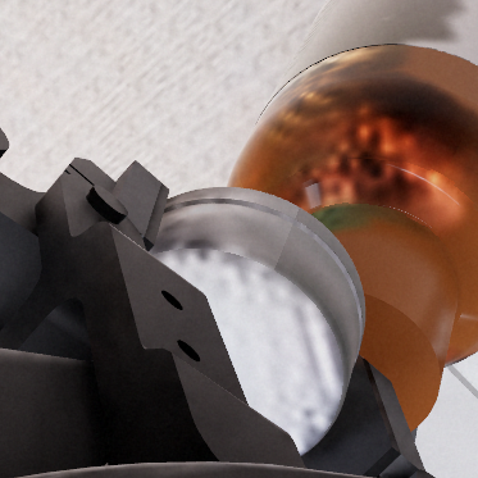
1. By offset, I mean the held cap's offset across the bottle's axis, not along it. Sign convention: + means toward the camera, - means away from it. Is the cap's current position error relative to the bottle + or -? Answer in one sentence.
The error is +.
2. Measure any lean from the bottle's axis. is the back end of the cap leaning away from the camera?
no
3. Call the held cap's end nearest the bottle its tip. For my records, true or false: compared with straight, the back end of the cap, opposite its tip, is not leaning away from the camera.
True
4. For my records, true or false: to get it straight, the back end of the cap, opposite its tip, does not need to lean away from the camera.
False
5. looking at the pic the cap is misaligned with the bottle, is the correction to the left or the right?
to the right
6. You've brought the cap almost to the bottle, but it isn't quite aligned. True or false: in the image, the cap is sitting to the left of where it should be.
True
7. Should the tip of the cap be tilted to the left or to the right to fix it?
The tip should be tilted to the right.
